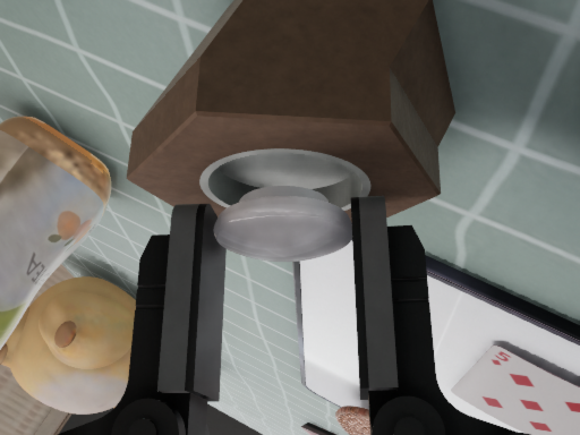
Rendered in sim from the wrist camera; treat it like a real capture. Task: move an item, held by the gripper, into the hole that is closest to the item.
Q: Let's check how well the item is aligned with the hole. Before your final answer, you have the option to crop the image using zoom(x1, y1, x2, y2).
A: zoom(130, 10, 440, 320)
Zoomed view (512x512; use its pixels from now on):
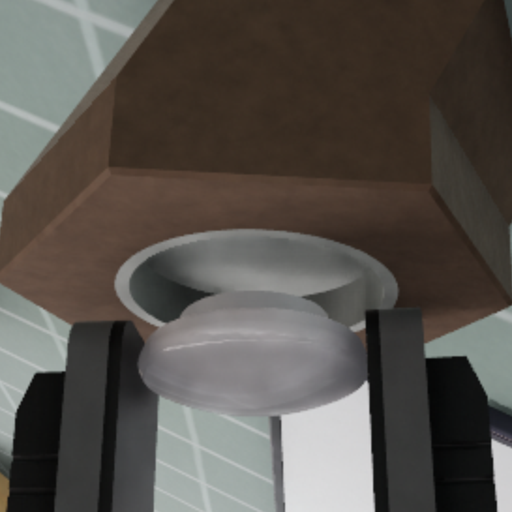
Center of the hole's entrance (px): (256, 294)
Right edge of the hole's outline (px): (383, 299)
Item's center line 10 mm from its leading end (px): (254, 393)
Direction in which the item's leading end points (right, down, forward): [0.00, -0.93, 0.37]
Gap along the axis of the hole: 4.6 mm
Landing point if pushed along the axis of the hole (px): (255, 288)
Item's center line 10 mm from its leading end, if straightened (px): (251, 393)
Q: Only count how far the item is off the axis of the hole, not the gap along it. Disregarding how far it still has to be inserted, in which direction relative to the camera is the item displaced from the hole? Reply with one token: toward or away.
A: toward
